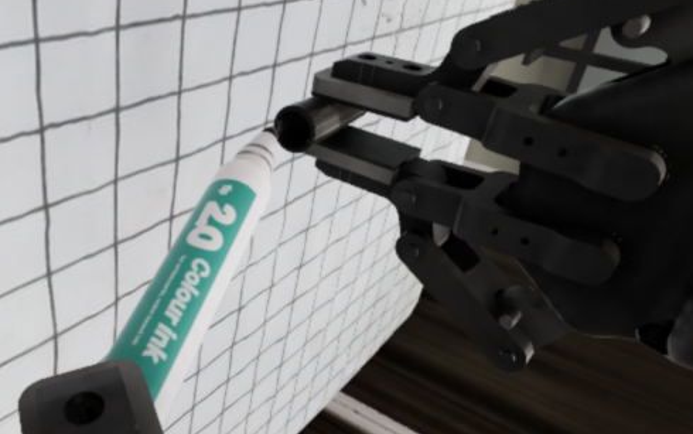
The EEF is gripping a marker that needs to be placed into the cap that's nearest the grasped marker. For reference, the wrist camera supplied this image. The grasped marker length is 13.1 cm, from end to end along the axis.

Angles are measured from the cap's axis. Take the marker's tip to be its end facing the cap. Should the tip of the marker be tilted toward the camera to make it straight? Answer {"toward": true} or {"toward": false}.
{"toward": true}

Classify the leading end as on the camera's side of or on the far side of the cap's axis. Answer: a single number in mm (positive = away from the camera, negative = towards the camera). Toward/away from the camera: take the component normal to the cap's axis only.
-7

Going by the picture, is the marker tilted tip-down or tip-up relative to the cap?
tip-up

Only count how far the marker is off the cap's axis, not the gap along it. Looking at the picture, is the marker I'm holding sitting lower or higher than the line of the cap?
higher

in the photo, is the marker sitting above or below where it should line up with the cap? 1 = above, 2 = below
1

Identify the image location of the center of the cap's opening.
(293, 130)

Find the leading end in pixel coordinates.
(273, 128)

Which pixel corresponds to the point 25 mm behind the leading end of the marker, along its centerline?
(249, 172)

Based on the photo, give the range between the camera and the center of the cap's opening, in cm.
22.6 cm

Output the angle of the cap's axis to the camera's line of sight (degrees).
35

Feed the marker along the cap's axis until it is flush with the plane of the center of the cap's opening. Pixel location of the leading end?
(305, 112)

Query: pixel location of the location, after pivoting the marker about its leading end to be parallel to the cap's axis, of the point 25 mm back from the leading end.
(224, 151)

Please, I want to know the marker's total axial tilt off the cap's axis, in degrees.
21
